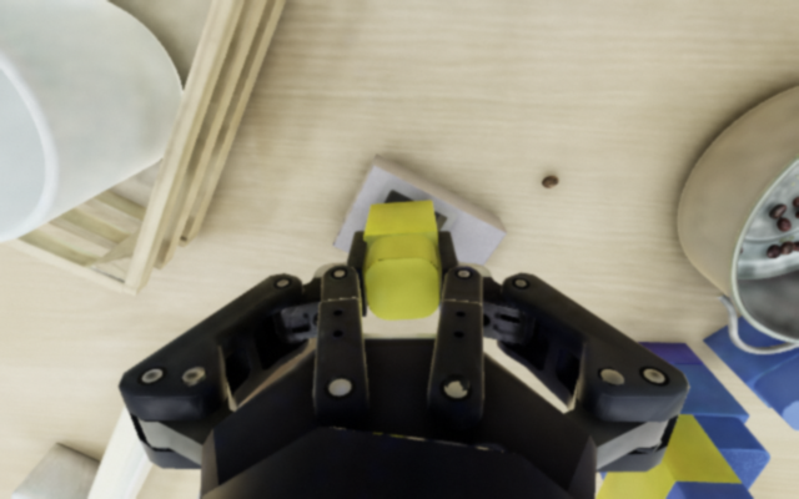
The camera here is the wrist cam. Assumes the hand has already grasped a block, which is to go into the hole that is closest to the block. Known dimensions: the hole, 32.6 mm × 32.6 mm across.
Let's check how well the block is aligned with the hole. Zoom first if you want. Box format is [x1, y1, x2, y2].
[300, 120, 490, 310]
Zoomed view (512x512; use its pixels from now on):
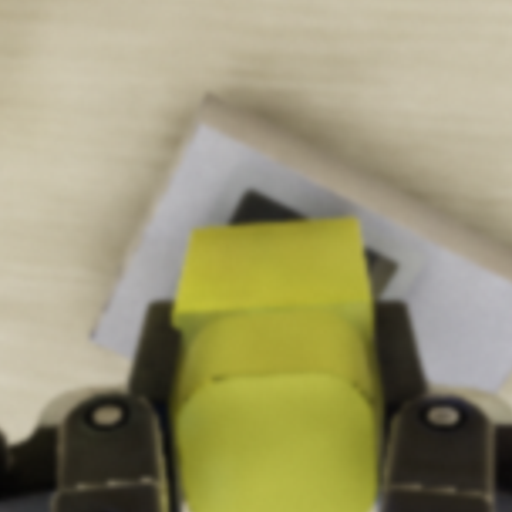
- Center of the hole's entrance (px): (284, 296)
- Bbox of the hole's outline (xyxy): [171, 186, 401, 395]
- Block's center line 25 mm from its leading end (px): (279, 358)
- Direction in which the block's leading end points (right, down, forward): [0.01, -0.44, 0.90]
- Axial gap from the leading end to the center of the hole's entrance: 0.001 m
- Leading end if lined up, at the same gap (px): (284, 299)
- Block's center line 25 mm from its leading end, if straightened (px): (279, 361)
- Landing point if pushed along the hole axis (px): (280, 296)
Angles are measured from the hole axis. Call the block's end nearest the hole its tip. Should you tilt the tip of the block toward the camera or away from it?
toward
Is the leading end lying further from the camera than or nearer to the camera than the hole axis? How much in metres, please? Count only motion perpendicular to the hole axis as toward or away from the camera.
0.000 m
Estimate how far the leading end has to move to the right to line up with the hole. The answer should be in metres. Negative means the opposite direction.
0.001
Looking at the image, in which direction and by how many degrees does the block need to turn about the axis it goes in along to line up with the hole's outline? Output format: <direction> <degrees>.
clockwise 32
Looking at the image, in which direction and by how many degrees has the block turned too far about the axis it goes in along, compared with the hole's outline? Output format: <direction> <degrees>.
counterclockwise 32
